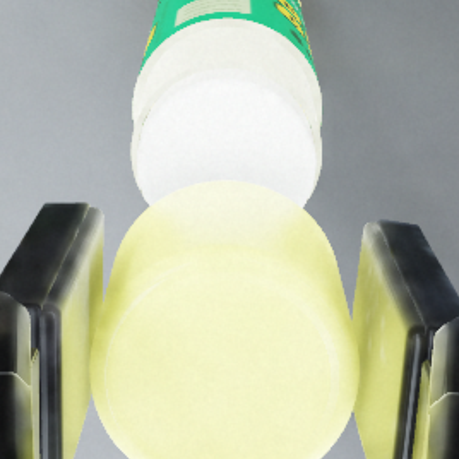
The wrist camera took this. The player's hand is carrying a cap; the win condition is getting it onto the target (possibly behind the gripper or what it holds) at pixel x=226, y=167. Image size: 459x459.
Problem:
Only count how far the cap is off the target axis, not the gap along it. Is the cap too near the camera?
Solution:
No
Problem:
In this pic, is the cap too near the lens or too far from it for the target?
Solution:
Too far
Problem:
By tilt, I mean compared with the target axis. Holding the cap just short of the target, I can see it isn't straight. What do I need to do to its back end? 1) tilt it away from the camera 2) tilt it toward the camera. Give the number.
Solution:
1
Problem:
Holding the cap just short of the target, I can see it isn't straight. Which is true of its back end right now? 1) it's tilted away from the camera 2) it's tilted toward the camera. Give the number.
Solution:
2
